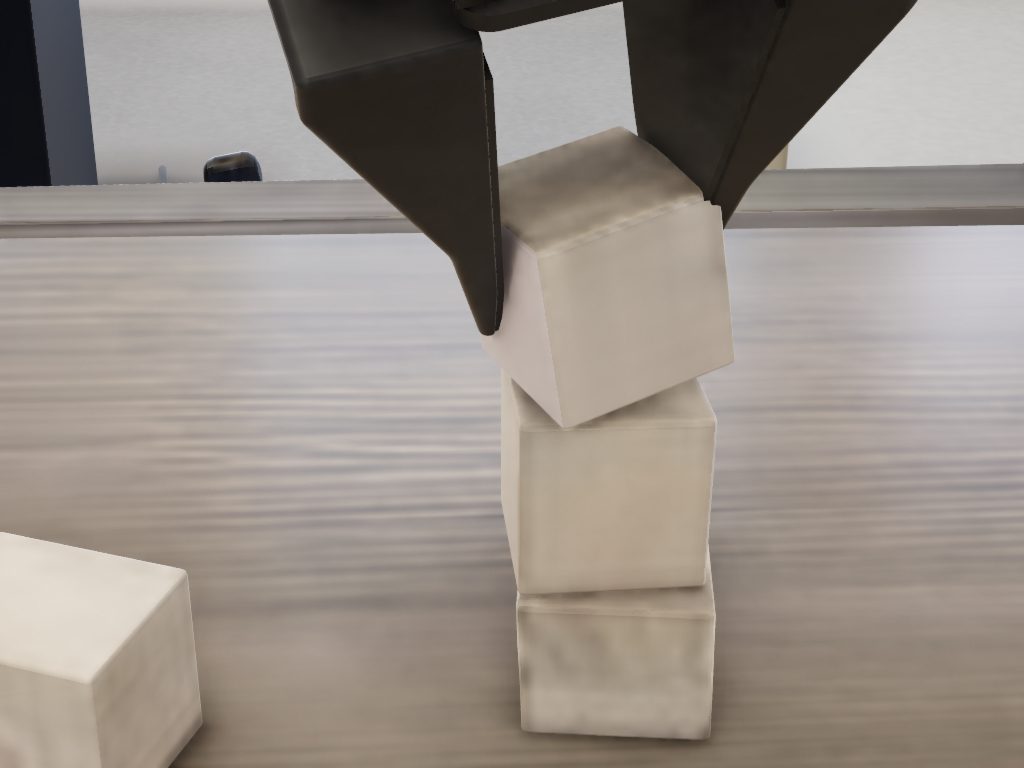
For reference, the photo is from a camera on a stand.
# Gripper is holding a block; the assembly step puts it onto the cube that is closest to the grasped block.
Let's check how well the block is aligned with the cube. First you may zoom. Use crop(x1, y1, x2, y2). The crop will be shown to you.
crop(390, 20, 850, 480)
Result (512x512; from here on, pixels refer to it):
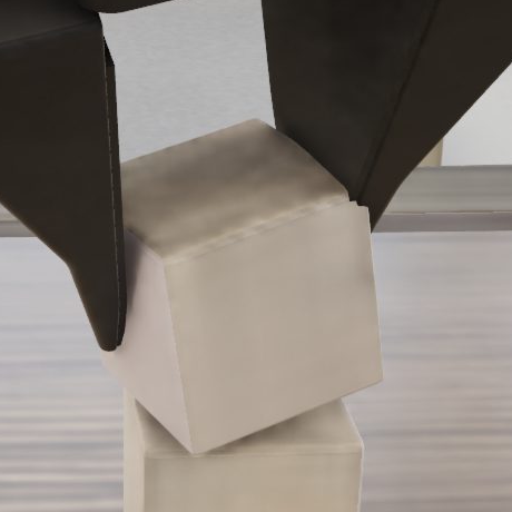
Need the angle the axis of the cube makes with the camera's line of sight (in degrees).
63.2°
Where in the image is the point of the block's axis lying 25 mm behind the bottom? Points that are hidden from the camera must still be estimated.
[217, 207]
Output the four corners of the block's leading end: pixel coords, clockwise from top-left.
[99, 364], [281, 297], [390, 382], [193, 458]
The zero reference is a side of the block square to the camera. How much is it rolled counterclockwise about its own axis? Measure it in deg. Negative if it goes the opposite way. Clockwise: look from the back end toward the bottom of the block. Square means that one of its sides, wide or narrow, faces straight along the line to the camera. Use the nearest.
23.9
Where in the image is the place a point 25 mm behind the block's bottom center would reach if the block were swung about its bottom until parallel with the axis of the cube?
[247, 200]
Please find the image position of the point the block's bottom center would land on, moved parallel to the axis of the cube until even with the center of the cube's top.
[239, 398]
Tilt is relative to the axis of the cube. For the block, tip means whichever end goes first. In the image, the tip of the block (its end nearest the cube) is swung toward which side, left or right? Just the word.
right
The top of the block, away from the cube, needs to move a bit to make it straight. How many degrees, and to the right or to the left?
8.7° to the right
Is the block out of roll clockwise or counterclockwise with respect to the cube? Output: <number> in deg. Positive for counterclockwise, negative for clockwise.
19.6
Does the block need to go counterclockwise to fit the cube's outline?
No
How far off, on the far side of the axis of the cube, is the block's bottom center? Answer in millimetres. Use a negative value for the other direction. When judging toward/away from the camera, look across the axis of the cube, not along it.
-1
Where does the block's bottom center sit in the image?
[240, 373]
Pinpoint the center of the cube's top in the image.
[239, 396]
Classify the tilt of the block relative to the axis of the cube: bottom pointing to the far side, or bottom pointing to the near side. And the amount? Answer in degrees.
far side, 5.0°
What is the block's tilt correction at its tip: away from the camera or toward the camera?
The tip needs 5.0° toward the camera.
